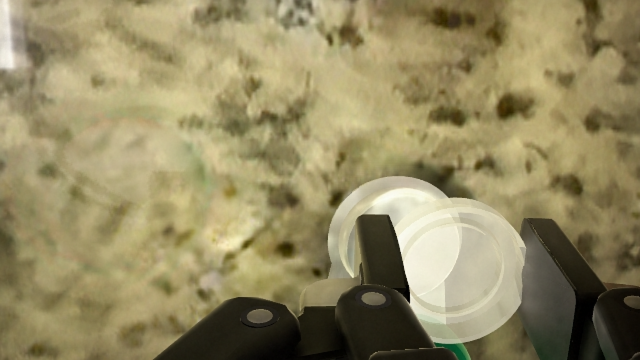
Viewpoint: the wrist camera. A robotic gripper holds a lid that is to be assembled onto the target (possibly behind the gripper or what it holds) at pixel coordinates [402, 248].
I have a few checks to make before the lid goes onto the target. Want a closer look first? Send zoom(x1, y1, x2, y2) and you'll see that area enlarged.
zoom(270, 60, 570, 360)
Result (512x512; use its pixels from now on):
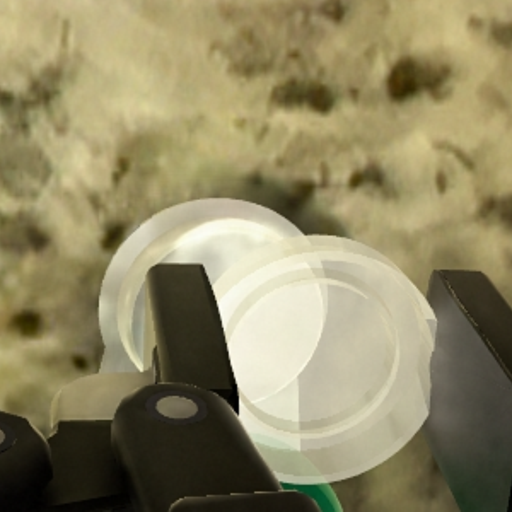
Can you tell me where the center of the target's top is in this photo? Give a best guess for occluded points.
(226, 321)
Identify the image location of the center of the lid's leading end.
(306, 346)
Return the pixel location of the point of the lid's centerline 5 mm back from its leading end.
(314, 363)
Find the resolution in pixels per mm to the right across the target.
7.3
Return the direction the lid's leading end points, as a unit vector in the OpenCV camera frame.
[-0.03, -0.33, 0.94]
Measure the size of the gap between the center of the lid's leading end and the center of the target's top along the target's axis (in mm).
6 mm
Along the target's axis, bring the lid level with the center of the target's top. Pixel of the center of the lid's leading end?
(293, 333)
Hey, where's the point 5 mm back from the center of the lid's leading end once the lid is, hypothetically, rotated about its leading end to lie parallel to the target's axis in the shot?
(318, 357)
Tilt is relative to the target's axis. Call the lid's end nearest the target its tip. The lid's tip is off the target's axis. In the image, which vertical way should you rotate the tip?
Down
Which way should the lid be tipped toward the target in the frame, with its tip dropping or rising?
dropping
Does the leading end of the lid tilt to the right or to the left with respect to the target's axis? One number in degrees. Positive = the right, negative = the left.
+5
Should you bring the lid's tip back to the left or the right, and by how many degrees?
The left, 5°
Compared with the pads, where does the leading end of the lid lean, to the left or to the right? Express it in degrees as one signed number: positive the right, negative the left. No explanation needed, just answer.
-1
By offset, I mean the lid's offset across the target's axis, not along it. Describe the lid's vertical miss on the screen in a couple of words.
Too far down
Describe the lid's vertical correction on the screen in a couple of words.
Move it up
